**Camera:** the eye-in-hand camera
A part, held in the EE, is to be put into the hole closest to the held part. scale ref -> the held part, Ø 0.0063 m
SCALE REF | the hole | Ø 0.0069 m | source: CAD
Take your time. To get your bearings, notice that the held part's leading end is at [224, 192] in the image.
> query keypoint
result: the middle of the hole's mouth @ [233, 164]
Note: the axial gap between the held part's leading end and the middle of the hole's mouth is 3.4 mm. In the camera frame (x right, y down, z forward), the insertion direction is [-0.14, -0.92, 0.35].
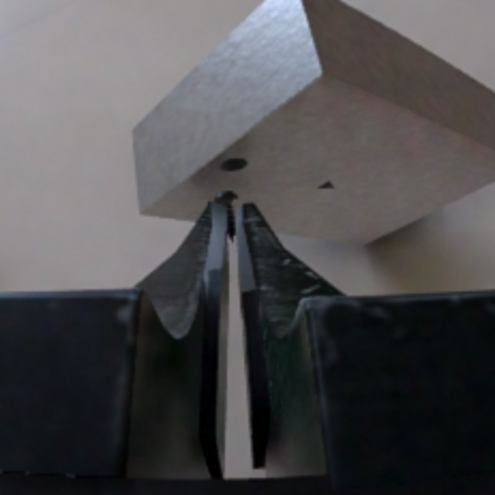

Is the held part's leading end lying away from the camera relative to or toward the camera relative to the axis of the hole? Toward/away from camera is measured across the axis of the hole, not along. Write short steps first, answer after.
Leading end at [224, 192], hole at [233, 164]
Gap along the axis ≈ 3.4 mm
Pushed straight in, it lands at [222, 180]
Its miss has a component of 14.1 px away from the camera
Scale that way ≈ 1.76 px/mm
Offset = 14.1 / 1.76 = 8.0 mm
Final answer: Away
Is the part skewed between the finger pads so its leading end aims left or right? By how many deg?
Left, 8 degrees
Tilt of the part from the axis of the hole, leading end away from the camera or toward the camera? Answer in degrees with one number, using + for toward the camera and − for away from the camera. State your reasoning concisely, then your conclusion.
If it were straight, the part would be seen about 66° from end-on
It's seen about 78° from end-on
Its rear end leans 78 - 66 = 12° away from the camera, so its leading end points toward the camera
Final answer: 12
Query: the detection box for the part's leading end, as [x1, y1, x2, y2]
[212, 189, 236, 195]
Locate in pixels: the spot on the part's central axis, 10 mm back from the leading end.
[230, 231]
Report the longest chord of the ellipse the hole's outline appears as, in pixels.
29 px
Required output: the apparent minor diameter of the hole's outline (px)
13 px
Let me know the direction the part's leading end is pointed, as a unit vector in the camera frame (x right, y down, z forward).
[-0.16, -0.98, 0.14]
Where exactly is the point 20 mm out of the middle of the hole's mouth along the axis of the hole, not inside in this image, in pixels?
[246, 241]
